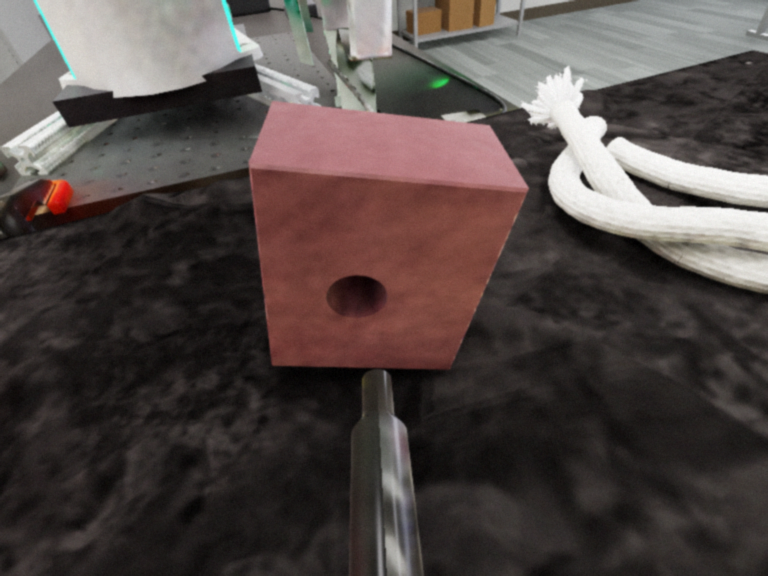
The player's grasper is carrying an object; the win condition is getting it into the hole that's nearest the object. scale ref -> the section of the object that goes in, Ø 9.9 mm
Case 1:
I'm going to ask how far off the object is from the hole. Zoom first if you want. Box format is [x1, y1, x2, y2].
[150, 120, 570, 540]
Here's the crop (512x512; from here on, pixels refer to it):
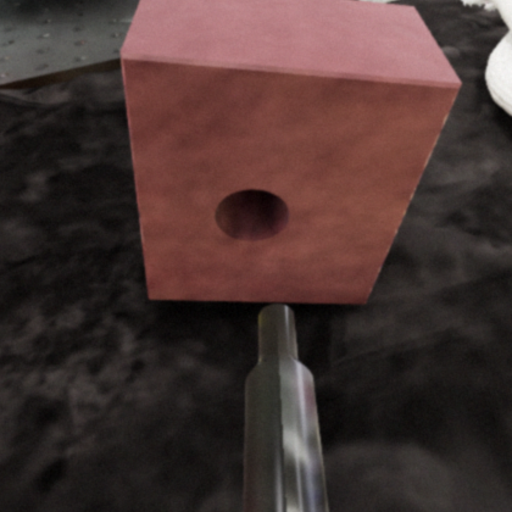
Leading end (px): (276,316)
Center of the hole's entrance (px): (252,216)
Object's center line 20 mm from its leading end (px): (281,426)
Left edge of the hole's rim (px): (214,218)
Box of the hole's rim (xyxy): [214, 189, 289, 241]
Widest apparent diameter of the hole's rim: 75 px
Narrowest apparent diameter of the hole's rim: 52 px
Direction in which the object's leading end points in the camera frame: [-0.05, -0.56, 0.83]
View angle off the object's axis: 47 degrees
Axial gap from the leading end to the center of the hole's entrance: 0.025 m
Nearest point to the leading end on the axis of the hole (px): (254,322)
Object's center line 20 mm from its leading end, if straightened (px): (283,439)
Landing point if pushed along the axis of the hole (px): (270,210)

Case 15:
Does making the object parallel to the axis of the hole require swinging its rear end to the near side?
No

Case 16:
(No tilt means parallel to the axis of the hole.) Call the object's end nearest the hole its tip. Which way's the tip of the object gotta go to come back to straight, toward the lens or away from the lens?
Toward

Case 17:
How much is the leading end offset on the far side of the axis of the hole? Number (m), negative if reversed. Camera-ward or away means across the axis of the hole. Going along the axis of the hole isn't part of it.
-0.002

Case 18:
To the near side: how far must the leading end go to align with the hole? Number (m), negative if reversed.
-0.002

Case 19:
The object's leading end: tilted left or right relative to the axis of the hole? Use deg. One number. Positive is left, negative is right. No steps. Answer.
-1
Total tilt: 11 degrees
